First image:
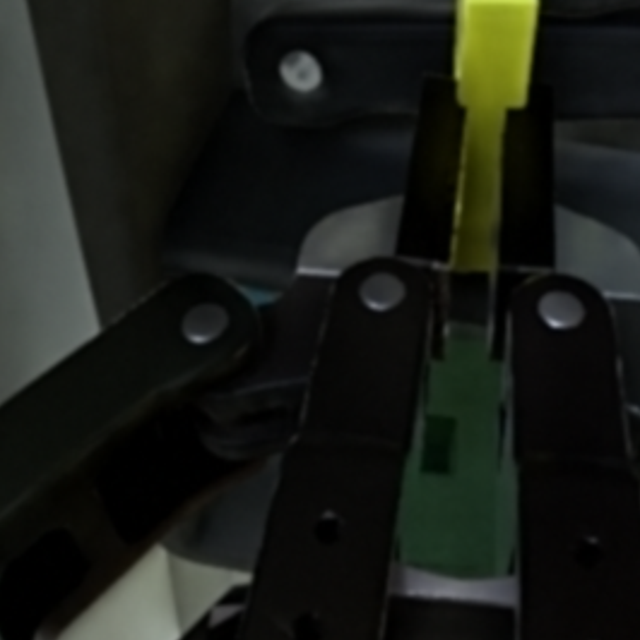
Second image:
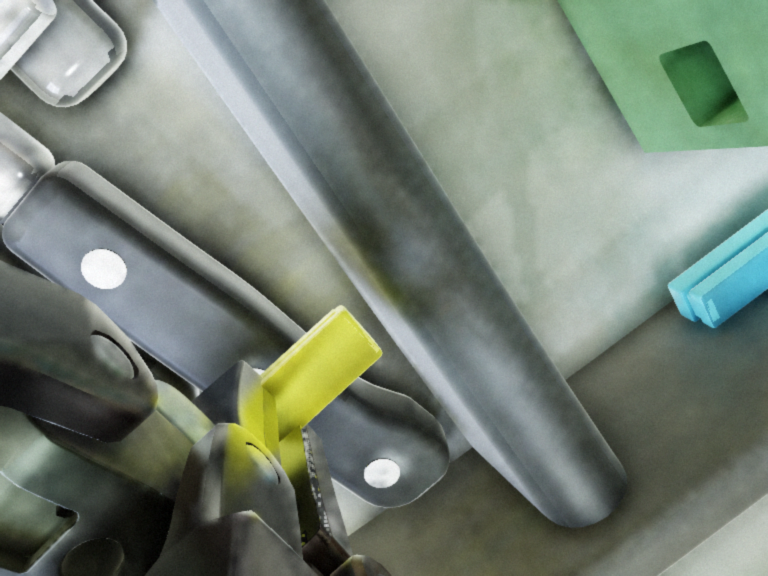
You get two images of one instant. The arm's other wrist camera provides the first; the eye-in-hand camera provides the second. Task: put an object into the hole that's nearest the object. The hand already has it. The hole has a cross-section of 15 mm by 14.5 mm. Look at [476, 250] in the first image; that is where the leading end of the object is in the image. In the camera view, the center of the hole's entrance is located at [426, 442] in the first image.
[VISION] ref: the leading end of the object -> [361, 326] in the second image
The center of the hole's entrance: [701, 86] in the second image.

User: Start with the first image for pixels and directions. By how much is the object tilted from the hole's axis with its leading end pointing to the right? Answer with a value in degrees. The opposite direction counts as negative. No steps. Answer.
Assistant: 6
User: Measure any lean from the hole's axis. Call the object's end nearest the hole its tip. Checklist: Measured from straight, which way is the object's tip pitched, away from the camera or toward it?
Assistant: The tip is pitched 4° away from the camera.
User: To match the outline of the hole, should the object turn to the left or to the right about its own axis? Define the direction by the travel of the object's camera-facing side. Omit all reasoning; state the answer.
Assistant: Left
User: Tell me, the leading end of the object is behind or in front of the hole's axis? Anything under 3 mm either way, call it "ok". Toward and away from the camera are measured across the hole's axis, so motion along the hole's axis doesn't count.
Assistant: ok
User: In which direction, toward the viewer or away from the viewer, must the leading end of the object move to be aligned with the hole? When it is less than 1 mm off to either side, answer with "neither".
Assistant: neither
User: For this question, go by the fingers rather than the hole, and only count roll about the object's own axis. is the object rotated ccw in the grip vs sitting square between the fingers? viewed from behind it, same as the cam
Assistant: yes
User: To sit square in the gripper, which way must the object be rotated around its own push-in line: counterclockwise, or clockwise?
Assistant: It must be rotated clockwise, by 8 degrees.
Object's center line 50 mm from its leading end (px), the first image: [497, 17]
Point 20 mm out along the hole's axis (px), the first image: [438, 395]
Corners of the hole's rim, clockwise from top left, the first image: [395, 411], [457, 417], [457, 475], [393, 470]
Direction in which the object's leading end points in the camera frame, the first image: [-0.02, 0.65, 0.76]
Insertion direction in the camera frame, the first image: [-0.13, 0.67, 0.73]
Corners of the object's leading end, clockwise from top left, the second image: [340, 301], [377, 343], [385, 353], [344, 308]
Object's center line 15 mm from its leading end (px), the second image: [291, 390]
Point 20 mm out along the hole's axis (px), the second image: [601, 157]
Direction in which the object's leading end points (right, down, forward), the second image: [0.74, -0.67, 0.04]
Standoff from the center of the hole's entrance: 0.0674 m
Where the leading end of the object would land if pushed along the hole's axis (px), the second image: [702, 86]
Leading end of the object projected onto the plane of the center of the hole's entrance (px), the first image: [426, 444]
